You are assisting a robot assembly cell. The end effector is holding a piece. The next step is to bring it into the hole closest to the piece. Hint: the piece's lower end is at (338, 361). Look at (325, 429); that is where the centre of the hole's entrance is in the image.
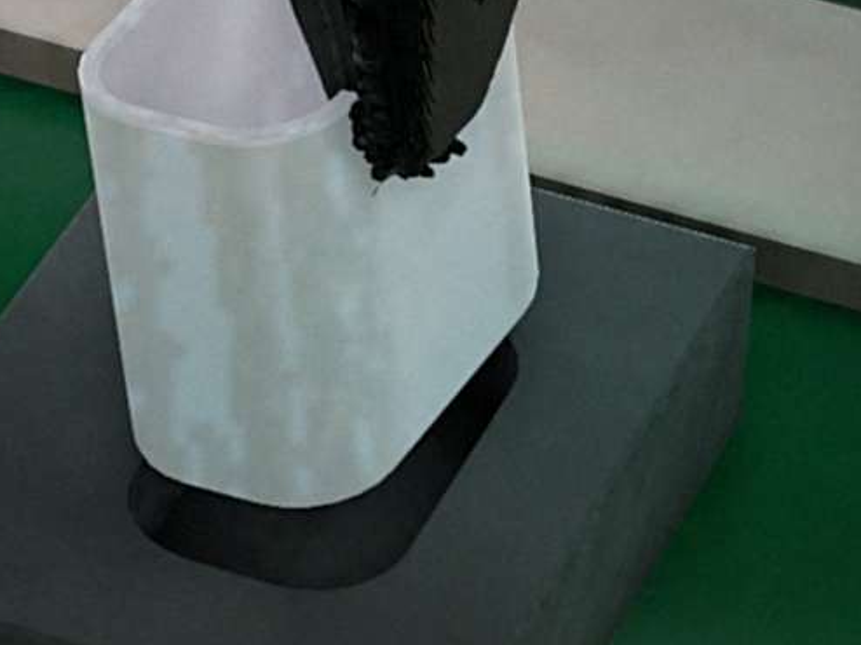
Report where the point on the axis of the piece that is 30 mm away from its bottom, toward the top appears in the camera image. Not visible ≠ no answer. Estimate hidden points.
(305, 100)
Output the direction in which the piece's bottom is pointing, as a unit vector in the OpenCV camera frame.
[0.13, 0.80, 0.59]
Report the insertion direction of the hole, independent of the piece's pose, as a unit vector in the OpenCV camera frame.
[0.00, 0.78, 0.63]
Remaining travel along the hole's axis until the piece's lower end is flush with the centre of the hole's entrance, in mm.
3.6 mm
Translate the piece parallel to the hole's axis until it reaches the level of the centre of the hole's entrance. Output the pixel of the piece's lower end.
(337, 390)
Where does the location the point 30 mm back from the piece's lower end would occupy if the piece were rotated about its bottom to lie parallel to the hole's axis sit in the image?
(349, 105)
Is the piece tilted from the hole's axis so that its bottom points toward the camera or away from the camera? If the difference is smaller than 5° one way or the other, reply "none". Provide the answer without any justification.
none
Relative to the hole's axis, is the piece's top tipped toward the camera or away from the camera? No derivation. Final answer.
Away
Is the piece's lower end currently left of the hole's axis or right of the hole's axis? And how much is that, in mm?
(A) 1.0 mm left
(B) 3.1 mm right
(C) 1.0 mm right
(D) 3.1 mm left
C
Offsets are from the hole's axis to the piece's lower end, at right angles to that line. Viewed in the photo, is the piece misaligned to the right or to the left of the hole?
Right
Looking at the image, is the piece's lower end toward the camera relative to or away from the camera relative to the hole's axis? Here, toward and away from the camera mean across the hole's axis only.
Away
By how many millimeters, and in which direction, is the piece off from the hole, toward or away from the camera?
5.8 mm away from the camera
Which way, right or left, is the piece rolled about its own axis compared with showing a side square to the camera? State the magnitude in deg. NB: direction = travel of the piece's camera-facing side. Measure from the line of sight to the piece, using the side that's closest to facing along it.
Left, 34°
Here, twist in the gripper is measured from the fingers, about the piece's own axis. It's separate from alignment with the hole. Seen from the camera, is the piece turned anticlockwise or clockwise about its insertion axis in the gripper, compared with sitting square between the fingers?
Clockwise
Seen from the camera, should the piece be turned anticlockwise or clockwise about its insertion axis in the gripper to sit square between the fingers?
Anticlockwise
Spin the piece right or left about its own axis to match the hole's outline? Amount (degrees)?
Right, 7°
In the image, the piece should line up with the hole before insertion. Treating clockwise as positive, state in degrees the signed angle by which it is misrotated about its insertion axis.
+7°
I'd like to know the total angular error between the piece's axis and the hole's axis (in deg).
8°
